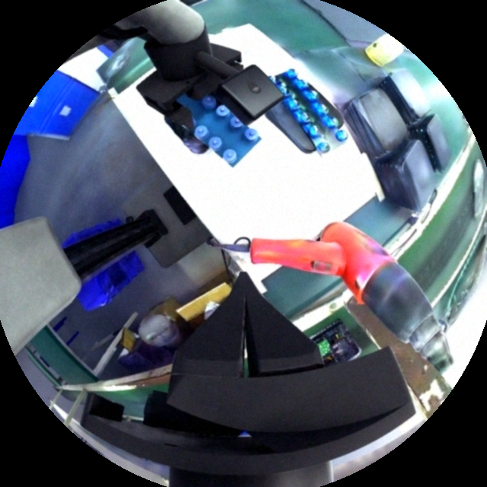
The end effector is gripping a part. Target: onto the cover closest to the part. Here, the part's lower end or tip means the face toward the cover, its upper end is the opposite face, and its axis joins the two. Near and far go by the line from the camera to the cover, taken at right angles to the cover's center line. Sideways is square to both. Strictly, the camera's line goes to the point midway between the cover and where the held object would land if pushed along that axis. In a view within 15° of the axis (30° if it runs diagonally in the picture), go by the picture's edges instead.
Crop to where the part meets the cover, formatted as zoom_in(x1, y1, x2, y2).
zoom_in(130, 40, 330, 240)
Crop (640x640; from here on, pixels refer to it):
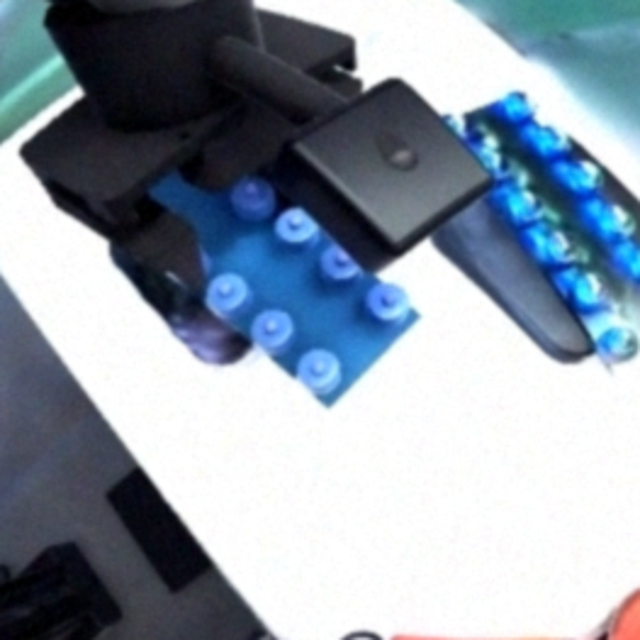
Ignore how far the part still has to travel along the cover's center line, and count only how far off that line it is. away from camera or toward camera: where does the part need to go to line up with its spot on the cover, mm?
away from camera, 21 mm
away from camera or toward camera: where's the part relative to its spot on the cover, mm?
toward camera, 21 mm
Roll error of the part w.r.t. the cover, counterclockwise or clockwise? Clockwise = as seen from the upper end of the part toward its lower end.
Counterclockwise
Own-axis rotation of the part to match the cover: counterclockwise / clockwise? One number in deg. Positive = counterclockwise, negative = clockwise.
-8
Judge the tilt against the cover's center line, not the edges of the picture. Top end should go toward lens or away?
away
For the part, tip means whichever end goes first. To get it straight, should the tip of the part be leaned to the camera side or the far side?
Lean it 2° to the camera side.
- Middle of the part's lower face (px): (246, 255)
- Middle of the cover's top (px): (238, 234)
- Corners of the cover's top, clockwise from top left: (94, 241), (264, 116), (399, 246), (215, 381)
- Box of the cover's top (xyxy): [94, 116, 399, 381]
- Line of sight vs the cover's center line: 28 degrees
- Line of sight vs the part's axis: 24 degrees
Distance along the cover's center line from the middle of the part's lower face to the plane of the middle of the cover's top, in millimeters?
Hard to tell at this size: about 0 to 23 mm. A closer look would help.
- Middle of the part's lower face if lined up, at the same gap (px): (232, 221)
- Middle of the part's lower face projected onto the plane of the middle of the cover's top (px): (251, 267)
